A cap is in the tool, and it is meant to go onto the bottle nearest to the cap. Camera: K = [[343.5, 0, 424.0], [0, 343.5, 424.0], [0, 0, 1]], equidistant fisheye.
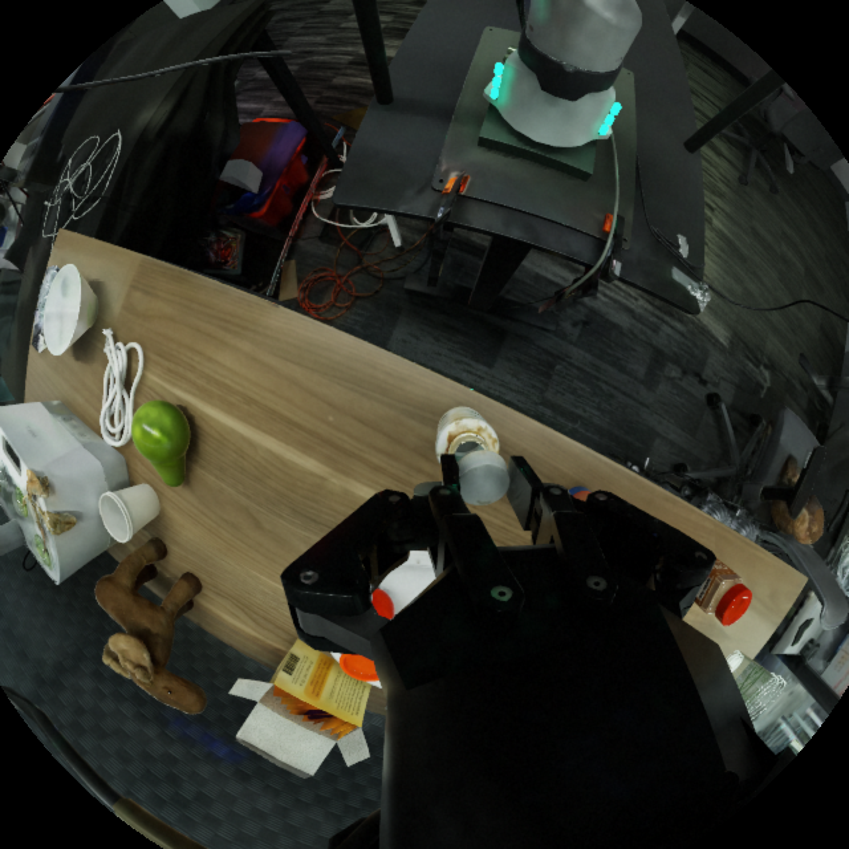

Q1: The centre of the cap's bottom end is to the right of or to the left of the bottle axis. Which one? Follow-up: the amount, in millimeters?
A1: 2.8 mm right

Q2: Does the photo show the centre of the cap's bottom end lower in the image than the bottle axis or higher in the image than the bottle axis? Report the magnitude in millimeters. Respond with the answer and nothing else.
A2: 0.6 mm higher

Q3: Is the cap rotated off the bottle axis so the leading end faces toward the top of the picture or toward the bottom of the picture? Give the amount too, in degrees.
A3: 21.8° up

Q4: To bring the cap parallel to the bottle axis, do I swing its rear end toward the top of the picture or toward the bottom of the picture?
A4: up
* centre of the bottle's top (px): (470, 457)
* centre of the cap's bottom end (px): (480, 471)
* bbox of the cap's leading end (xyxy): [453, 449, 506, 491]

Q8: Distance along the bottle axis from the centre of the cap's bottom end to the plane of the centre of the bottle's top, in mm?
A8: Can't tell exactly from nearly end-on: probably 26 to 47 mm. A side view would help.
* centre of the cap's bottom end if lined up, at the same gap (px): (474, 472)
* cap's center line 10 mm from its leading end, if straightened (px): (482, 477)
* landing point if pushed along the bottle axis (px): (475, 456)
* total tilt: 22.3°
